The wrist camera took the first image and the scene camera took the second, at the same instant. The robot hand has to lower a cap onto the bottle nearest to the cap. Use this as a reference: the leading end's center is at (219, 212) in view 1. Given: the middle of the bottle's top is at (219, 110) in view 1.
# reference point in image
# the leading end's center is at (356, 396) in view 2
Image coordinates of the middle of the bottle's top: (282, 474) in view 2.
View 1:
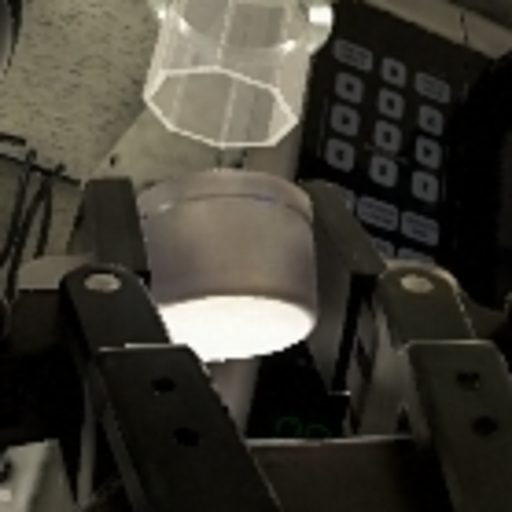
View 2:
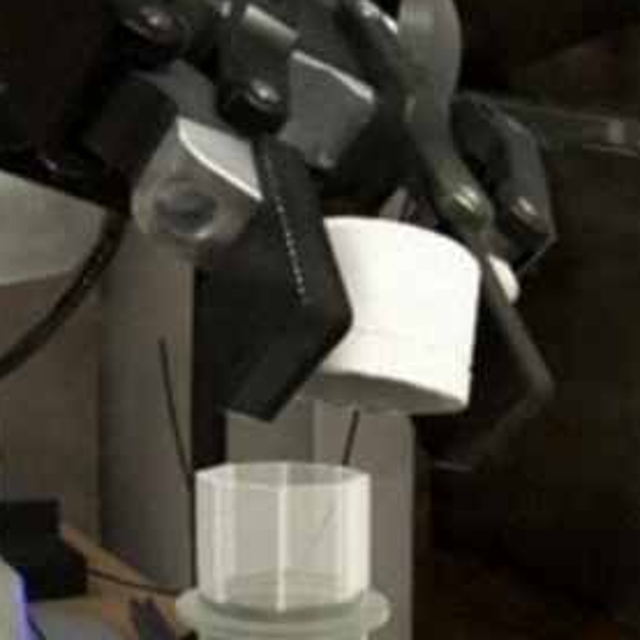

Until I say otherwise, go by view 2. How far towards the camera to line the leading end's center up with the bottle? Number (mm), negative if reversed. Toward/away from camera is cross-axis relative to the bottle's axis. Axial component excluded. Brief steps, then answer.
View 2: leading end at (356, 396), bottle at (282, 474)
View 1: leading end at (219, 212), bottle at (219, 110)
Let g be the gap along the axis, d the offset away from view 2's camera, and s the offset to the right in view 2
s ≈ 10.8 mm
In view 2 it looks 11.3 mm out along the axis: 0.99 g + 0.15 d - 0.01 s = 11.3
In view 1 it looks 3.9 mm across the axis (right is positive): 0.61 d + 0.79 s = 3.9
Solving: g = 12.7 mm, d = -7.6 mm
Final answer: -7.6
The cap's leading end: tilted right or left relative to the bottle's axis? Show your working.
Leading end at (356, 396)
20 mm back along its center line: (378, 264)
If it were straight, that would be at (359, 257)
The difference has a component of 20.8 px right
At about 6.82 px/mm, that's 20.8 / 6.82 = 3.0 mm
Its tail end leans asin(3.0 / 20) = 9° that way, so its leading end points left
Final answer: left
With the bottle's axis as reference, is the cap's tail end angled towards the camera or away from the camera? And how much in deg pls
away, 11°
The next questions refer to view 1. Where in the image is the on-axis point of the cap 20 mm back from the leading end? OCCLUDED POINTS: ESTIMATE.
(224, 320)
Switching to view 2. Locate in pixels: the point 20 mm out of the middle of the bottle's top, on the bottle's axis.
(284, 343)
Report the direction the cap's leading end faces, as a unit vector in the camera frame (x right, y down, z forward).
[-0.14, 0.97, -0.21]
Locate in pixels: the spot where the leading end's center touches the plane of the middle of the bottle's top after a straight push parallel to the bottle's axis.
(354, 483)
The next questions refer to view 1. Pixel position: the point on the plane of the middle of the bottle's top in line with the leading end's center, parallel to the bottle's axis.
(232, 149)
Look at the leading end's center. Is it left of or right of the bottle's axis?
right
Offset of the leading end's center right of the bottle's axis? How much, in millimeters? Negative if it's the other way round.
3.7
